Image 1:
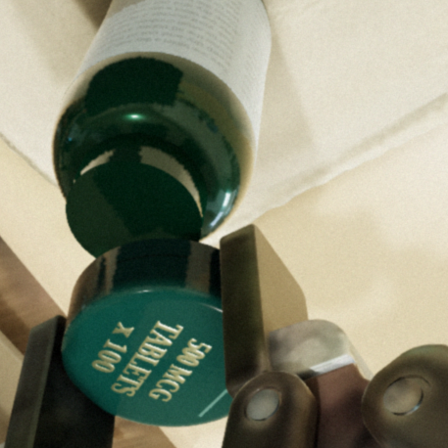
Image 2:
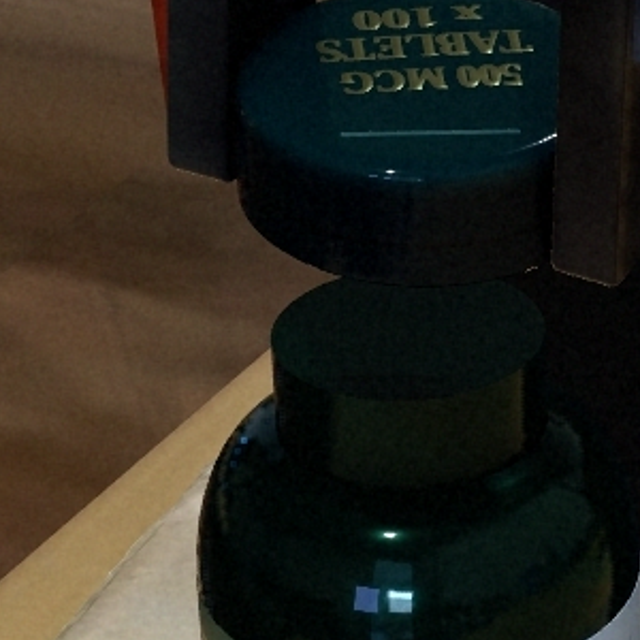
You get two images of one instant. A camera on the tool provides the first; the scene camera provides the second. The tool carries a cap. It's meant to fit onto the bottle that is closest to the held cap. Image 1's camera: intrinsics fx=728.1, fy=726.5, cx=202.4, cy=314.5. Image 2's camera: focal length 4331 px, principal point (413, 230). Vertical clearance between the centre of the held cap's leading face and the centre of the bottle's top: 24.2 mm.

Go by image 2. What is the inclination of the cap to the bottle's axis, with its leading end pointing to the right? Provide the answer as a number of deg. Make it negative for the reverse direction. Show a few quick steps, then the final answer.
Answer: Leading end at (426, 186)
10 mm back along its center line: (425, 105)
If it were straight, that would be at (422, 101)
The difference has a component of 3.1 px to the right
At about 9.6 px/mm, that's 3.1 / 9.6 = 0.3 mm
Its rear end leans asin(0.3 / 10) = 2° that way, so its leading end points to the left
So: -2
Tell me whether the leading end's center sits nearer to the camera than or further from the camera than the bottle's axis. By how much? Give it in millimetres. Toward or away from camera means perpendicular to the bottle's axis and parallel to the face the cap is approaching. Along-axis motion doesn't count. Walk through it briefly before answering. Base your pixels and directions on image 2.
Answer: Image 2: leading end at (426, 186), bottle at (408, 331)
Image 1: leading end at (171, 314), bottle at (133, 220)
Let g be the gap along the axis, d the offset away from image 2's camera, and s the offset to the right in image 2
s ≈ 2.7 mm
In image 2 it looks 15.2 mm out along the axis: 0.87 g + 0.49 d = 15.2
In image 1 it looks 12.5 mm across the axis (right is positive): -0.97 d + 0.26 s = 12.5
Solving: g = 24.3 mm, d = -12.2 mm
So: 12.2 mm nearer
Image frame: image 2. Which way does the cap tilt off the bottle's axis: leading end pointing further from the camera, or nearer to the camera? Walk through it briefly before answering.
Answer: If it were straight, the cap would be seen about 63° from end-on
It's seen about 58° from end-on
Its rear end leans 63 - 58 = 5° nearer to the camera, so its leading end points further from the camera
So: further
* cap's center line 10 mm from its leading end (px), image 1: (168, 351)
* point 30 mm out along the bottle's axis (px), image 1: (104, 314)
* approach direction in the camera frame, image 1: [0.11, -0.69, 0.71]
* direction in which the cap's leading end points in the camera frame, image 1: [0.03, -0.71, 0.71]
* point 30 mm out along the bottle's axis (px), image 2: (396, 87)
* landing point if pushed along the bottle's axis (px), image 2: (435, 385)
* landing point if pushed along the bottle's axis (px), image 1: (186, 239)
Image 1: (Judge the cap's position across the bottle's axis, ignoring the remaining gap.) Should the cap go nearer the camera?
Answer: Yes
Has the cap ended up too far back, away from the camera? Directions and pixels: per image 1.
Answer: Yes
